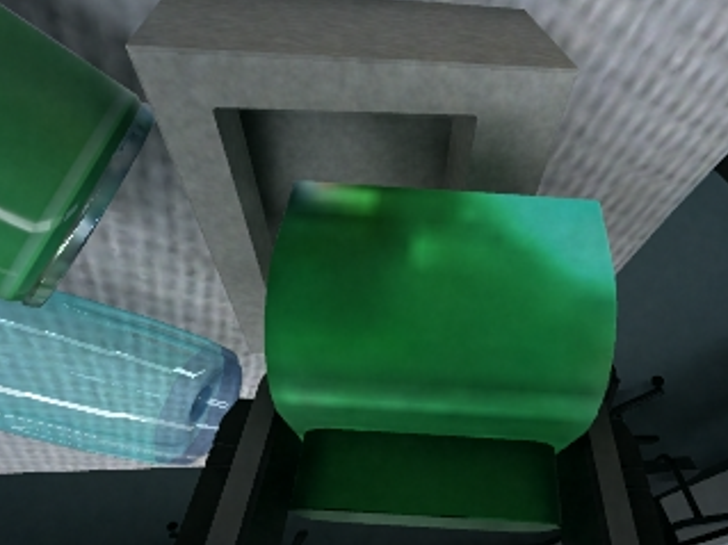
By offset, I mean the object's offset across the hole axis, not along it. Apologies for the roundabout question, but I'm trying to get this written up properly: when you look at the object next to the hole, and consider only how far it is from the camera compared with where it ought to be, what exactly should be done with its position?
Move it closer to the camera
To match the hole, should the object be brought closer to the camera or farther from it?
Closer
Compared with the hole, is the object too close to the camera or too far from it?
Too far
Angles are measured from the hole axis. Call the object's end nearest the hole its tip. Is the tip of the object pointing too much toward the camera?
Yes
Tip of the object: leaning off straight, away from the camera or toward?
Toward
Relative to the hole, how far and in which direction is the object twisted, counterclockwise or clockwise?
It's twisted 4° counterclockwise.
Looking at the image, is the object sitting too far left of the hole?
No
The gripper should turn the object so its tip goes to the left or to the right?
So the tip goes to the left.
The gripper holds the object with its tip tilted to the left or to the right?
The tip is tilted to the right.
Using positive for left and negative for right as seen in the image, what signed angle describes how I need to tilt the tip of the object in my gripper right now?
12°
